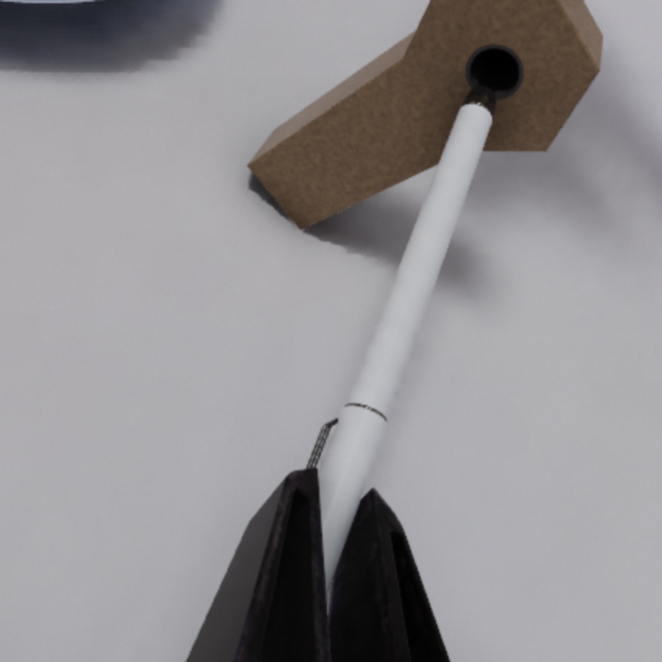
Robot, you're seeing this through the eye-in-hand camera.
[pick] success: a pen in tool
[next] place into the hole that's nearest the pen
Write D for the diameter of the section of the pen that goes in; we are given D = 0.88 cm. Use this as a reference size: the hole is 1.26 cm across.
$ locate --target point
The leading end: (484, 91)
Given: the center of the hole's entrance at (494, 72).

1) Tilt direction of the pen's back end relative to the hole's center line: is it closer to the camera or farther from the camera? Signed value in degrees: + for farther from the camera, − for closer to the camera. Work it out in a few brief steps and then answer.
Leading end at (484, 91)
50 mm back along its center line: (426, 249)
If it were straight, that would be at (449, 193)
The difference has a component of 68.7 px farther from the camera
At about 3.9 px/mm, that's 68.7 / 3.9 = 17.6 mm
Its back end leans asin(17.6 / 50) = 21° that way, so its leading end points closer to the camera
Final answer: 21
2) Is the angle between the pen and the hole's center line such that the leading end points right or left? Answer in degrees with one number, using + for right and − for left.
1
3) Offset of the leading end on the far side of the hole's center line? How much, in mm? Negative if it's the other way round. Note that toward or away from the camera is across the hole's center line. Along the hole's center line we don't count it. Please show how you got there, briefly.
Leading end at (484, 91), hole at (494, 72)
Gap along the axis ≈ 5.0 mm
Pushed straight in, it lands at (487, 82)
Its miss has a component of 11.7 px farther from the camera
Scale that way ≈ 3.74 px/mm
Offset = 11.7 / 3.74 = 3.1 mm
Final answer: 3.1
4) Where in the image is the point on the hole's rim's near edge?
(502, 49)
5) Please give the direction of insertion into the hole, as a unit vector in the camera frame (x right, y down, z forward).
[0.24, -0.61, 0.76]
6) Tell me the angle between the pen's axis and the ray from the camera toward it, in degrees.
46°
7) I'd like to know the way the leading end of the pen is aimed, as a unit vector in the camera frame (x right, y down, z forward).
[0.31, -0.82, 0.48]
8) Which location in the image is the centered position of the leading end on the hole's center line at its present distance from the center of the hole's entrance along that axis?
(491, 80)
